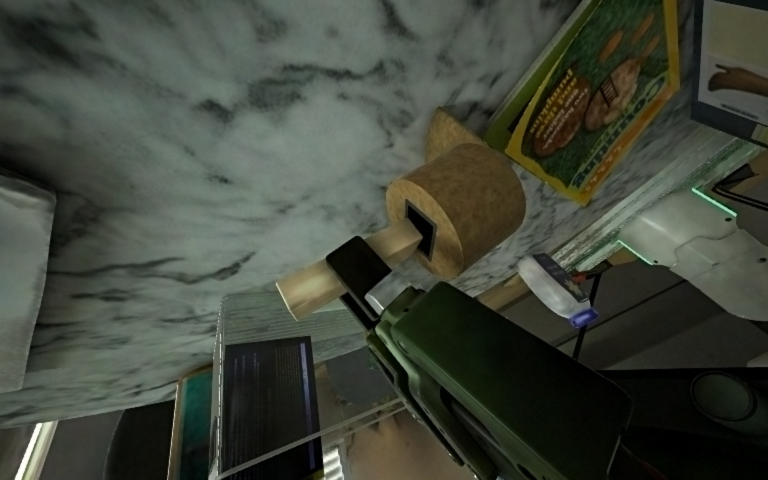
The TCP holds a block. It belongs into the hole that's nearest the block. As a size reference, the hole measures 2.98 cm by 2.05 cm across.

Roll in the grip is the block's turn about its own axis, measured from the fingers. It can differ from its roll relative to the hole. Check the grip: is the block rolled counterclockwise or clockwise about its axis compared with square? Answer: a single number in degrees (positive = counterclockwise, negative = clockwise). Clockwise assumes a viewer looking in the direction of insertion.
0
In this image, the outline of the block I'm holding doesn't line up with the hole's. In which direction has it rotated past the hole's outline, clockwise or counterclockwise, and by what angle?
Clockwise, 13°.
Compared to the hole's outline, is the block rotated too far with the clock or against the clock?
with
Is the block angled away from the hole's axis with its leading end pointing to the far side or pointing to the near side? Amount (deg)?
6° to the far side
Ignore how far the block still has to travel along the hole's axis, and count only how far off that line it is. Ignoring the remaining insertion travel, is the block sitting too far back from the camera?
Yes.
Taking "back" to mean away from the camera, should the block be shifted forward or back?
forward
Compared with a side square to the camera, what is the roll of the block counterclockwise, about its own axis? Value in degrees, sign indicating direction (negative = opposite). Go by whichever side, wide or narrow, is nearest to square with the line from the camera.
+18
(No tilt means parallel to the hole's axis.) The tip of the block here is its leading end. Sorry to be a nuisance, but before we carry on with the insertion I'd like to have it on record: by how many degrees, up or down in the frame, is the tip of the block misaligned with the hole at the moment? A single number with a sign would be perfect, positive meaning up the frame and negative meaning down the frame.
-4°
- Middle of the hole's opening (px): (418, 232)
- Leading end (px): (410, 237)
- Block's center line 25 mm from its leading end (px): (375, 255)
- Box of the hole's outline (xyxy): [407, 204, 433, 257]
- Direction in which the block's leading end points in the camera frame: [0.82, -0.42, 0.39]
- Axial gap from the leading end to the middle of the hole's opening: 3 mm
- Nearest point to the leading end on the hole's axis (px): (414, 235)
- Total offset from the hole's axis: 7 mm
